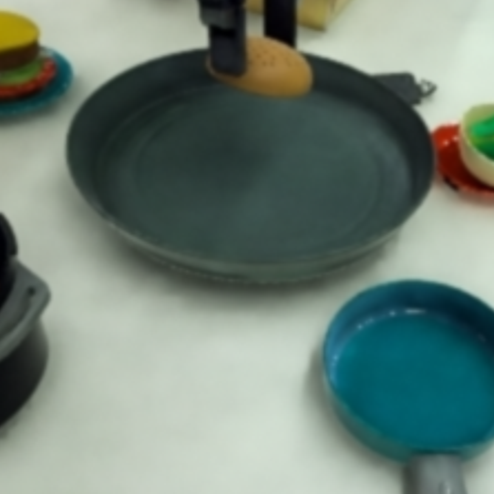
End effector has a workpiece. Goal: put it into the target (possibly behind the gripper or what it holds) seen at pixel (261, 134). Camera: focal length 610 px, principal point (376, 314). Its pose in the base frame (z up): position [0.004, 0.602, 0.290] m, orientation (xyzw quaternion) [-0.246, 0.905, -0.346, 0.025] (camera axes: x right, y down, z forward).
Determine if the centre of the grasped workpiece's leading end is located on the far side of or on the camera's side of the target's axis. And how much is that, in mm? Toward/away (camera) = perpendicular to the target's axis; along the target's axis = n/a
Can't tell exactly from this view: somewhere between 6.0 mm to the camera's side and 6.0 mm to the far side. A closer look or another angle would help.
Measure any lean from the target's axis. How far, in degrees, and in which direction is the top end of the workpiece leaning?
10° to the right
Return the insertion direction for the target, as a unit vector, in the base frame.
[0.00, 0.00, -1.00]
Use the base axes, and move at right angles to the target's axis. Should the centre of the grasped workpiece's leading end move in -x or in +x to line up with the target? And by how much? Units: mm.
1.4 mm -x
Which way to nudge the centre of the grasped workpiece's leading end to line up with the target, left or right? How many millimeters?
0.3 mm right
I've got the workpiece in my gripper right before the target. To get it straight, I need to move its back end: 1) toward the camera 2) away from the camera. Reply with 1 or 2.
1
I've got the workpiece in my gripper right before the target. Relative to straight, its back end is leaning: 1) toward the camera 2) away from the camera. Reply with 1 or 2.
2
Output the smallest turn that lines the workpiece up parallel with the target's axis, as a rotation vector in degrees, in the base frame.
[-15, 2, 0]
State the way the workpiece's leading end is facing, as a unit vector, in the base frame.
[0.03, 0.26, -0.97]
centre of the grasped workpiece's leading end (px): (259, 76)
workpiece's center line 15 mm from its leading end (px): (263, 53)
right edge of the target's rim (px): (431, 139)
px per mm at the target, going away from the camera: 0.8
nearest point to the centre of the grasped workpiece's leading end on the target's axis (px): (259, 78)
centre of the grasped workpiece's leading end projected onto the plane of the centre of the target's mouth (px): (260, 132)
